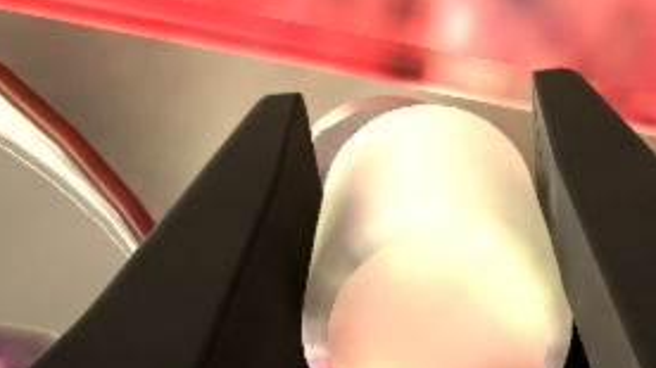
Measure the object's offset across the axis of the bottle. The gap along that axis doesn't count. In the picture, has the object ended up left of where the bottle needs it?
No

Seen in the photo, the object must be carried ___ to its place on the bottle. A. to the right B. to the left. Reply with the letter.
B

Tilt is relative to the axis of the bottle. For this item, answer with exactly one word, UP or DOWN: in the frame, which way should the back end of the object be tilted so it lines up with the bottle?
UP

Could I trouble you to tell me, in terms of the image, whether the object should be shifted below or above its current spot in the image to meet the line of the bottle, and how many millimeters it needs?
Above, 2 mm

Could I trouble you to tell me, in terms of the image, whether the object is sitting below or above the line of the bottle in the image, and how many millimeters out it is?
Below, 2 mm

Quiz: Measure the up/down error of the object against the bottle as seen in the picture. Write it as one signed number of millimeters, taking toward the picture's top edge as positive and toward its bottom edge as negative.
-2 mm

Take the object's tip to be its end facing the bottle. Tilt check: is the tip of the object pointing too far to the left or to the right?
left
